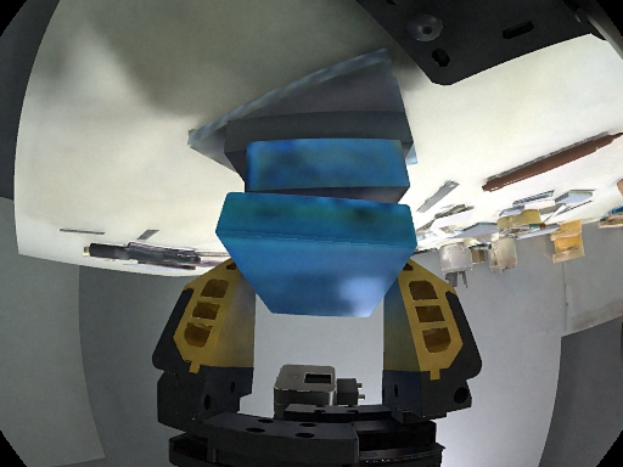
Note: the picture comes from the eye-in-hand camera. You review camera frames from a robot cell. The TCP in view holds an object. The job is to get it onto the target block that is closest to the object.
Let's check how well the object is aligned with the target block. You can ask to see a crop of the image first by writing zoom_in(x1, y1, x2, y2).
zoom_in(150, 80, 500, 430)
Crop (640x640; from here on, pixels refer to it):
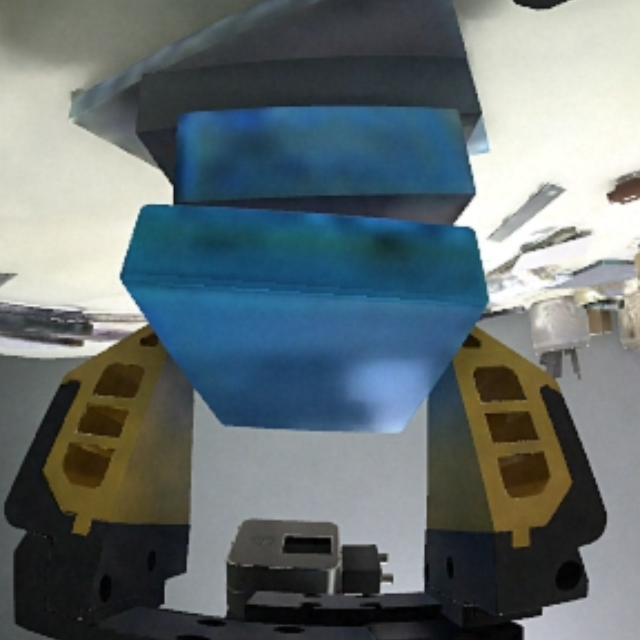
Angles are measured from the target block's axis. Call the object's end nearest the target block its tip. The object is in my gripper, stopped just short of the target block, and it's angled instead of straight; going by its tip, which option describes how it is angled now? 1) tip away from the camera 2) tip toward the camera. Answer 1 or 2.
1
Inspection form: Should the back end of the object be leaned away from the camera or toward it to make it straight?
The back end should be leaned 20° away from the camera.
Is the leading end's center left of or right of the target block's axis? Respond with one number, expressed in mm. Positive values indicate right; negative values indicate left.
-6.7
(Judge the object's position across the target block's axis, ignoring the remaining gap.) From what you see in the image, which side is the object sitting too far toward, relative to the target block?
The left
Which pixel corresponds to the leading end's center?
(310, 322)
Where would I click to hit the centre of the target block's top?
(329, 244)
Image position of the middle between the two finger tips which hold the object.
(311, 320)
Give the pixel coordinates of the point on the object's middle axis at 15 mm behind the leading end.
(308, 372)
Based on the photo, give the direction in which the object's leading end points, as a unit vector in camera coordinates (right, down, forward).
[0.05, -0.84, 0.54]
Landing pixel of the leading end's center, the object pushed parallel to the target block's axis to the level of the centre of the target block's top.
(306, 246)
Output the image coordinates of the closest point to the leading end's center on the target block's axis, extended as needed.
(334, 320)
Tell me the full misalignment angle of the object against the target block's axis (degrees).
20 degrees
